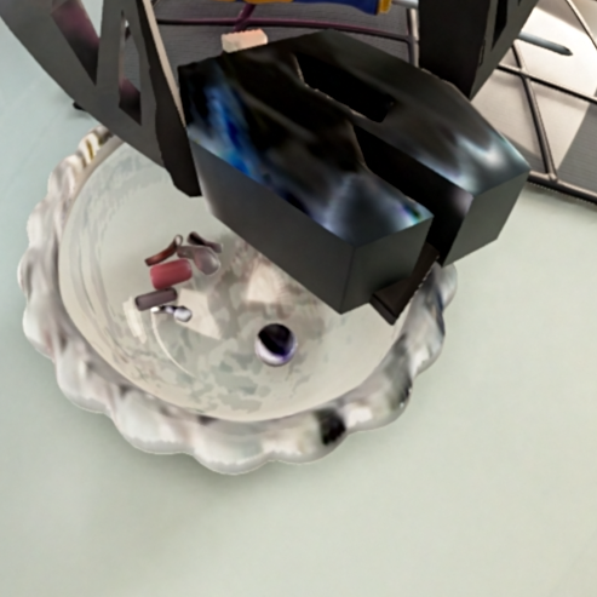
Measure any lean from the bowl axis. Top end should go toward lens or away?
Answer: toward

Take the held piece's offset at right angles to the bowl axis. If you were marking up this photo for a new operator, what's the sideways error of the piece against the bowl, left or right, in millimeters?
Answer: Right, 16.9 mm

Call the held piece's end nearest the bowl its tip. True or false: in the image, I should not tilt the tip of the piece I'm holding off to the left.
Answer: False

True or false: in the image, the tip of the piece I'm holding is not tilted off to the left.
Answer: True
